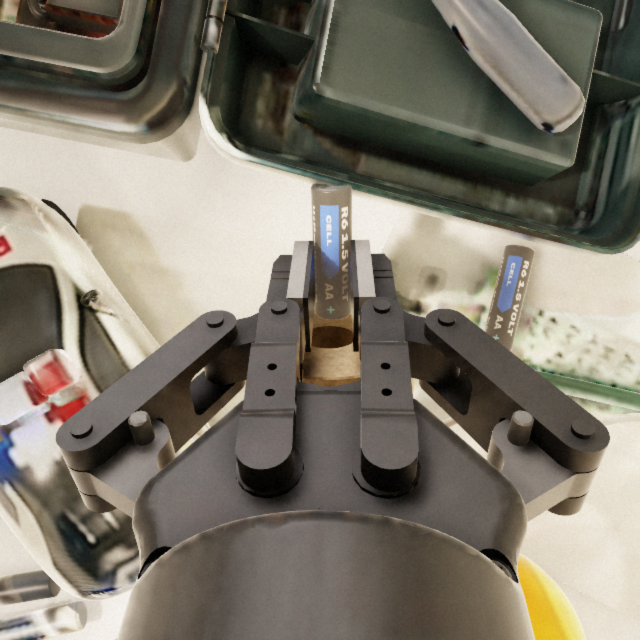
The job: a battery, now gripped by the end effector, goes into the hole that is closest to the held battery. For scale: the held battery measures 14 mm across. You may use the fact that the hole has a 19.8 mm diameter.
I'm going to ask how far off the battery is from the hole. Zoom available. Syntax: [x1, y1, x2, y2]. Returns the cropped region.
[230, 180, 460, 410]
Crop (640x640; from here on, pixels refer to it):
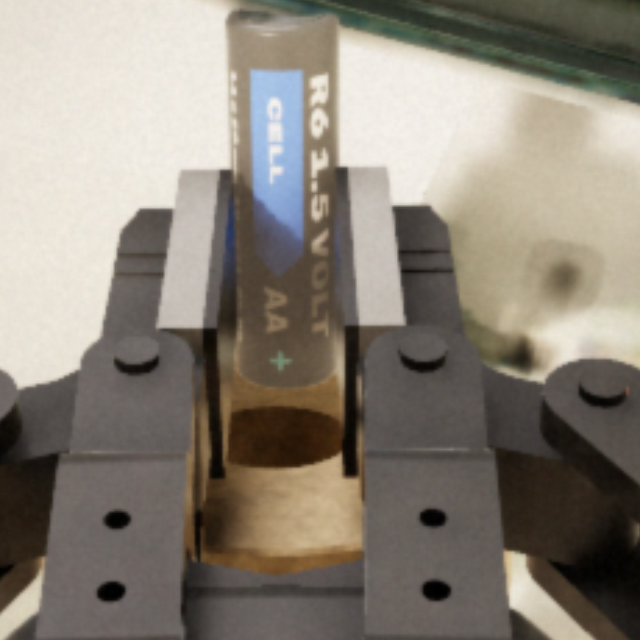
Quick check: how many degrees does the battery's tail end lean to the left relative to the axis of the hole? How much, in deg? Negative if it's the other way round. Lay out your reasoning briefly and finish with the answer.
Leading end at [287, 374]
30 mm back along its center line: [284, 163]
If it were straight, that would be at [286, 159]
The difference has a component of 2.1 px to the left
At about 7.81 px/mm, that's 2.1 / 7.81 = 0.3 mm
Its tail end leans asin(0.3 / 30) = 1° that way, so its leading end points to the right
=> 1
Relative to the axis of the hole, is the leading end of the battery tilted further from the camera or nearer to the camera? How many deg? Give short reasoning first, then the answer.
If it were straight, the battery would be seen about 68° from end-on
It's seen about 64° from end-on
Its tail end leans 68 - 64 = 4° nearer to the camera, so its leading end points further from the camera
=> 4 degrees further
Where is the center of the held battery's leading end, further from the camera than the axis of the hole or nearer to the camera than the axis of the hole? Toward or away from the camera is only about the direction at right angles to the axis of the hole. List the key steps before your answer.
Leading end at [287, 374], hole at [275, 436]
Gap along the axis ≈ 5.5 mm
Pushed straight in, it lands at [287, 411]
Its miss has a component of 24.4 px further from the camera
Scale that way ≈ 3.04 px/mm
Offset = 24.4 / 3.04 = 8.0 mm
=> further
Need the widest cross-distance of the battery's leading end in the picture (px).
103
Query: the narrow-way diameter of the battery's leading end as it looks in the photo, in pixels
45
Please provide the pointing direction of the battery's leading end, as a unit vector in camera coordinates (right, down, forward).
[0.02, 0.89, 0.45]
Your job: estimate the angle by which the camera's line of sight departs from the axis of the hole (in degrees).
65
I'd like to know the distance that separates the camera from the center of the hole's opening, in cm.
21.9 cm
